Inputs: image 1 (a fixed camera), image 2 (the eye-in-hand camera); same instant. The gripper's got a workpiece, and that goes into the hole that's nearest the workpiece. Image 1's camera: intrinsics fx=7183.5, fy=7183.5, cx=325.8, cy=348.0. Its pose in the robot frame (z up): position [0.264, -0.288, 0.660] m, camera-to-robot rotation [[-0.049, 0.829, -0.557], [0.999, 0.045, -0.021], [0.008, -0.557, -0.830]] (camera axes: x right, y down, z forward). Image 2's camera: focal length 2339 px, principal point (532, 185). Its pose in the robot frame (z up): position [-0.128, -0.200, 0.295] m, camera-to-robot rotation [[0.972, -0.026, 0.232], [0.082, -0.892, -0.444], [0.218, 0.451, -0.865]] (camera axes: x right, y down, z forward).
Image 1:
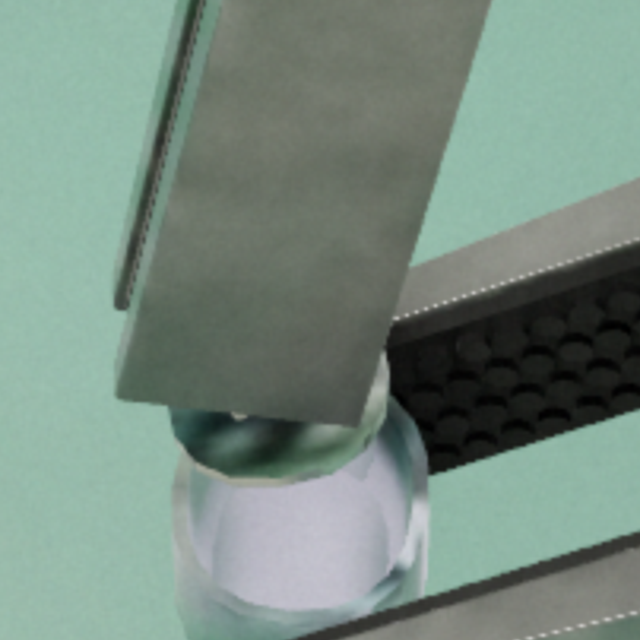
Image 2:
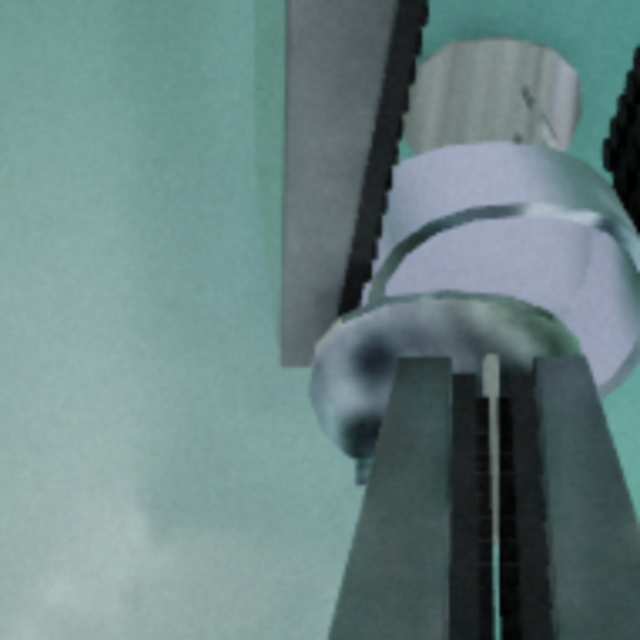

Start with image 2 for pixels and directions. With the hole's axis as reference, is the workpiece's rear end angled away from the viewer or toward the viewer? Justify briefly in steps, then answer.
Leading end at (448, 381)
10 mm back along its center line: (448, 460)
If it were straight, that would be at (471, 445)
The difference has a component of 7.4 px away from the viewer
At about 9.91 px/mm, that's 7.4 / 9.91 = 0.7 mm
Its rear end leans asin(0.7 / 10) = 4° that way, so its leading end points toward the viewer
=> away

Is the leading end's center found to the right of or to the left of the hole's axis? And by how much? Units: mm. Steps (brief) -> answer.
Leading end at (448, 381), hole at (512, 315)
Gap along the axis ≈ 6.6 mm
Pushed straight in, it lands at (435, 342)
Its miss has a component of 82.3 px to the left
Scale that way ≈ 11.24 px/mm
Offset = 82.3 / 11.24 = 7.3 mm
=> 7.3 mm left

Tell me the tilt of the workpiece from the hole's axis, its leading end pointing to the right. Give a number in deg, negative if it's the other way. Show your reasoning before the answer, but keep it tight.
Leading end at (448, 381)
10 mm back along its center line: (448, 460)
If it were straight, that would be at (471, 445)
The difference has a component of 26.9 px to the left
At about 12.08 px/mm, that's 26.9 / 12.08 = 2.2 mm
Its rear end leans asin(2.2 / 10) = 13° that way, so its leading end points to the right
=> 13
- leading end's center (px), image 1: (278, 389)
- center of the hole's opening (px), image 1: (301, 496)
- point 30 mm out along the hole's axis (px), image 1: (303, 307)
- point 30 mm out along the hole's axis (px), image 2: (593, 508)
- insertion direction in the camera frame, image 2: [-0.22, -0.45, 0.87]
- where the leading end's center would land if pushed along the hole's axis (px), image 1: (278, 430)

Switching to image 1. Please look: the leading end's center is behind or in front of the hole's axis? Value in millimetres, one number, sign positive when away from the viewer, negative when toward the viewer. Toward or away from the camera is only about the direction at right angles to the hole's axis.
7.0
